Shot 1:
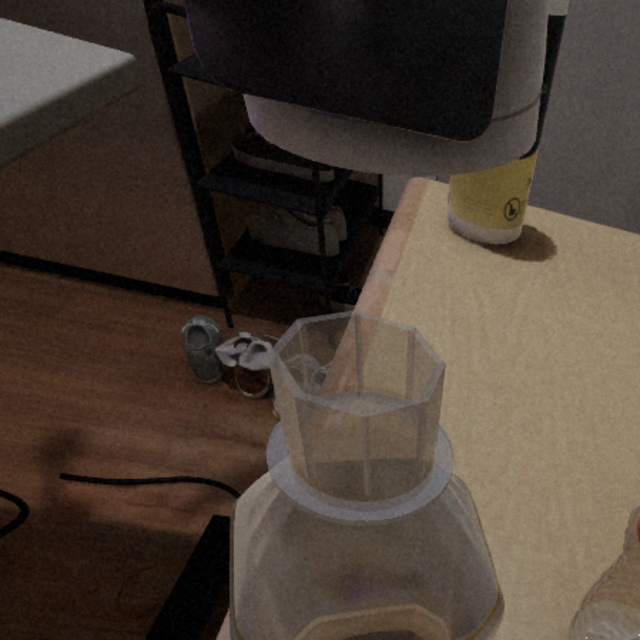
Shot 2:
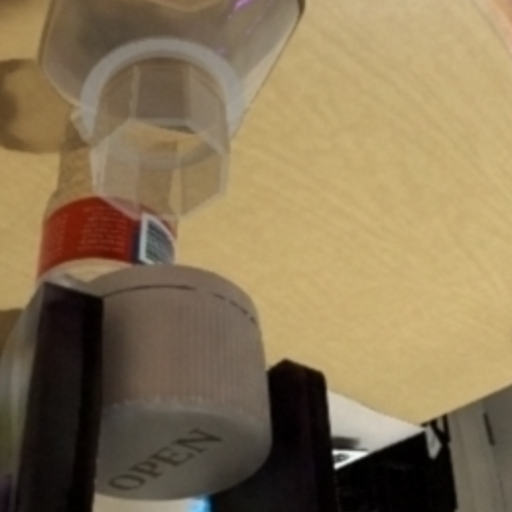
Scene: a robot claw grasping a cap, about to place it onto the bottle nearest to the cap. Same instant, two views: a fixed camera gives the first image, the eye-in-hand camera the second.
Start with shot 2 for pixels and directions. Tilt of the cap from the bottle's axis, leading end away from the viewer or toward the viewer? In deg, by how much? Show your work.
If it were straight, the cap would be seen about 58° from end-on
It's seen about 52° from end-on
Its back end leans 58 - 52 = 6° toward the viewer, so its leading end points away from the viewer
Answer: away, 6 deg
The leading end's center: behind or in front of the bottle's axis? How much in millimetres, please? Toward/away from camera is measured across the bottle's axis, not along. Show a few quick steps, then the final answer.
Shot 2: leading end at [157, 335], bottle at [160, 173]
Shot 1: leading end at [398, 119], bottle at [360, 358]
Let g be the gap along the axis, d the offset away from shot 2's camera, and s the offset to the right in shot 2
s ≈ 0.2 mm
In shot 2 it looks 24.1 mm out along the axis: 0.67 g + 0.75 d = 24.1
In shot 1 it looks 5.2 mm across the axis (right is positive): 0.93 d - 0.38 s = 5.2
Solving: g = 29.6 mm, d = 5.7 mm
Answer: behind, 5.7 mm
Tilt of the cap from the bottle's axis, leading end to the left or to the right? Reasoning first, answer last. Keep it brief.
Leading end at [157, 335]
20 mm back along its center line: [161, 455]
If it were straight, that would be at [154, 461]
The difference has a component of 6.5 px to the right
At about 7.52 px/mm, that's 6.5 / 7.52 = 0.9 mm
Its back end leans asin(0.9 / 20) = 3° that way, so its leading end points to the left
Answer: left
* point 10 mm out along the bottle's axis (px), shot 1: [357, 295]
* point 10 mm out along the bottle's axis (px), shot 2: [159, 214]
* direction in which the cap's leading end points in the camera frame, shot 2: [-0.06, -0.78, 0.63]
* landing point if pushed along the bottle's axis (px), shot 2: [160, 196]
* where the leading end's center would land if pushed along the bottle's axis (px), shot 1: [394, 351]
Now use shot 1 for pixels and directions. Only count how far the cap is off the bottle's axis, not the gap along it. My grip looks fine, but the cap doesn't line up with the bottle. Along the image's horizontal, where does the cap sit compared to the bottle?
To the right of it.
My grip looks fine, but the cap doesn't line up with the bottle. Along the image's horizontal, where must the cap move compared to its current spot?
To the left of it.
